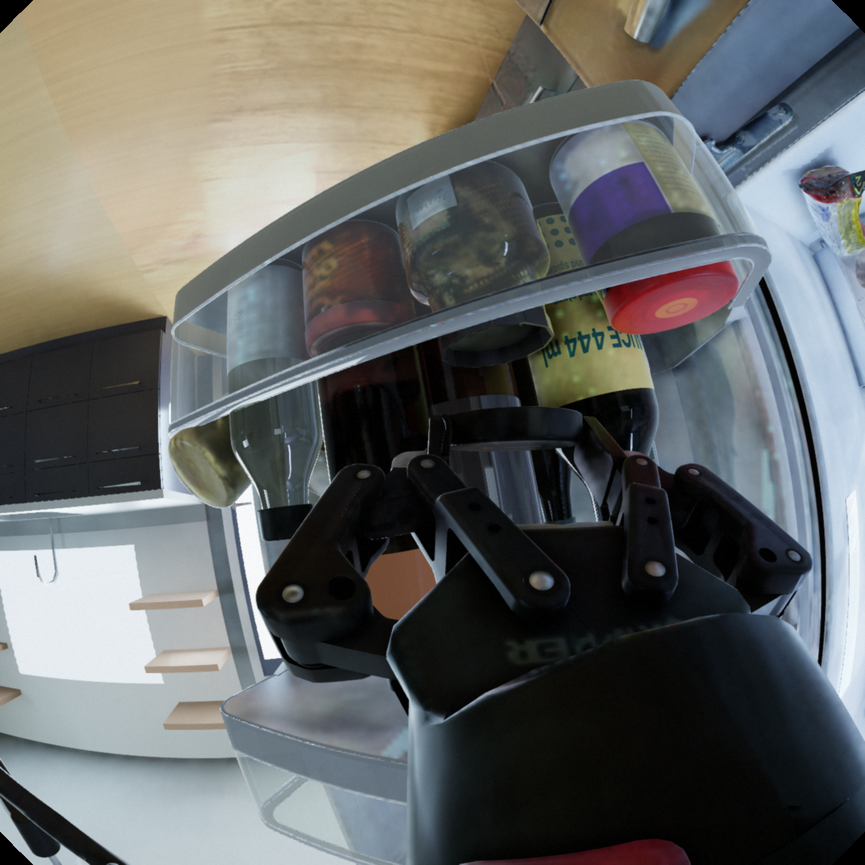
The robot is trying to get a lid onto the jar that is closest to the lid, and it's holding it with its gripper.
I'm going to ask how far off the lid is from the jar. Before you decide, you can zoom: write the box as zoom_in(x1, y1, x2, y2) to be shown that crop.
zoom_in(380, 270, 590, 480)
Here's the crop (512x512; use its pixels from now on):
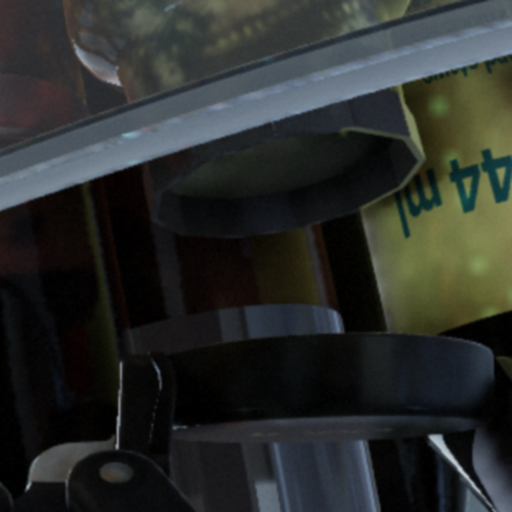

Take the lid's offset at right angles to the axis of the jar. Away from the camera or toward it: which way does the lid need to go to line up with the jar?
away

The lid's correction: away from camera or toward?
Away from the camera.

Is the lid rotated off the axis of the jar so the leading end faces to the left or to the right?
right

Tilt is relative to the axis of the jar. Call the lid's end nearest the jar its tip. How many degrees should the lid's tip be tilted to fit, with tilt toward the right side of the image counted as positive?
-9°

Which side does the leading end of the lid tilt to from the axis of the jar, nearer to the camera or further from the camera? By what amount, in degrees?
nearer, 1°

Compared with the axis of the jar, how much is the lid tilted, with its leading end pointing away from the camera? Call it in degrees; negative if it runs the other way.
-1

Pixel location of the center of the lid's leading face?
(322, 361)

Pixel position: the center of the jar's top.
(287, 190)

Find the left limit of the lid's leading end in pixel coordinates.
(155, 369)

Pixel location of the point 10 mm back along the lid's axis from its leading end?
(324, 420)

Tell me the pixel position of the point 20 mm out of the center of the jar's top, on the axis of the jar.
(309, 293)

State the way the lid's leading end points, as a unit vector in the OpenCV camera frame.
[-0.01, -0.99, 0.11]

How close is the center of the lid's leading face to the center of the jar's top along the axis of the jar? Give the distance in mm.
33.5 mm

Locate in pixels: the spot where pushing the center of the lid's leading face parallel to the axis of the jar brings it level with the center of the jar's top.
(285, 180)

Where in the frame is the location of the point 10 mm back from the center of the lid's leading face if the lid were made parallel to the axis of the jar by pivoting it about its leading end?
(333, 418)
